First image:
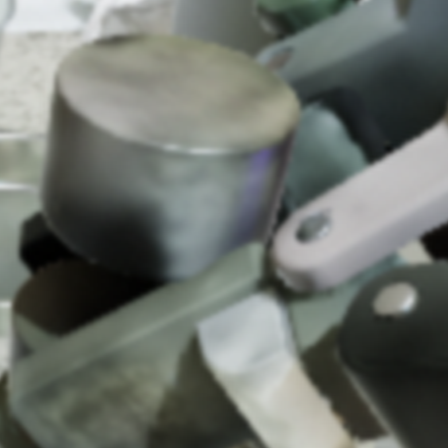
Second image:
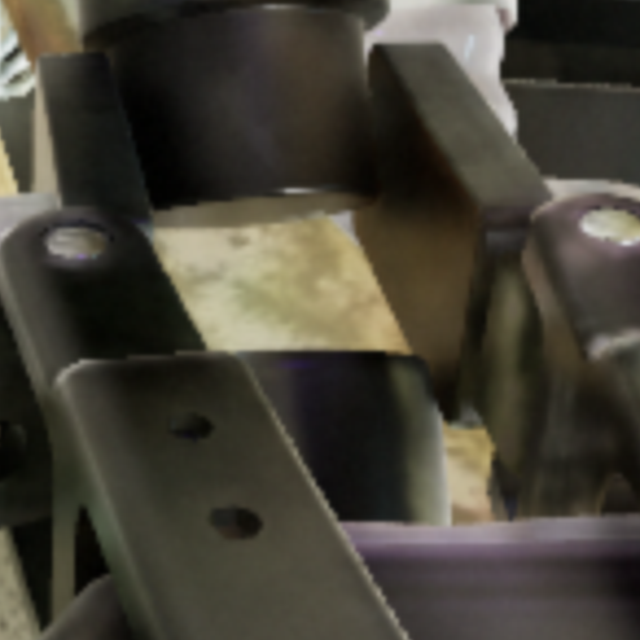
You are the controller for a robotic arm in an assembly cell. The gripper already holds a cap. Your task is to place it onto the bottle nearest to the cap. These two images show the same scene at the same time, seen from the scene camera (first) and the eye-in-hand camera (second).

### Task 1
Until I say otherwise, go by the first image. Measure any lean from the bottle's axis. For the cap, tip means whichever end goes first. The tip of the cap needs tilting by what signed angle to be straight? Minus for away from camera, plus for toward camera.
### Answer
-3°
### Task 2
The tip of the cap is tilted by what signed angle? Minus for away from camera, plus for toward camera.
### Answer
+3°
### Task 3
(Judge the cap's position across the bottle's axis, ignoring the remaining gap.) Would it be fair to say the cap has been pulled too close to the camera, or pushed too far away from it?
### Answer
pushed
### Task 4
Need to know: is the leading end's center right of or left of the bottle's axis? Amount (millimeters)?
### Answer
right, 5.5 mm
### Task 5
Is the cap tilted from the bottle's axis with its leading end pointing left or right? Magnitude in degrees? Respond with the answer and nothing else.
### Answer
left, 5 degrees
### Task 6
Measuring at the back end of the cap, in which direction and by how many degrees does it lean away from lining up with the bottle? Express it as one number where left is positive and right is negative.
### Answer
-5°
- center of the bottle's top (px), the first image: (101, 312)
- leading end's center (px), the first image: (152, 217)
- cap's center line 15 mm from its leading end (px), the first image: (172, 115)
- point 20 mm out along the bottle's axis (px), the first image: (111, 189)
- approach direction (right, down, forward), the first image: [-0.01, 0.83, 0.55]
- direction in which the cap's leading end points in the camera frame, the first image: [-0.10, 0.85, 0.51]
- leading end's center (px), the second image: (265, 368)
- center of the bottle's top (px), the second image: (250, 213)
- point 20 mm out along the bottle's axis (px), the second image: (270, 420)
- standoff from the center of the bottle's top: 15.2 mm
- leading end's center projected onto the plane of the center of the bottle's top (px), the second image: (249, 206)
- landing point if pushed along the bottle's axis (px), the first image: (143, 309)
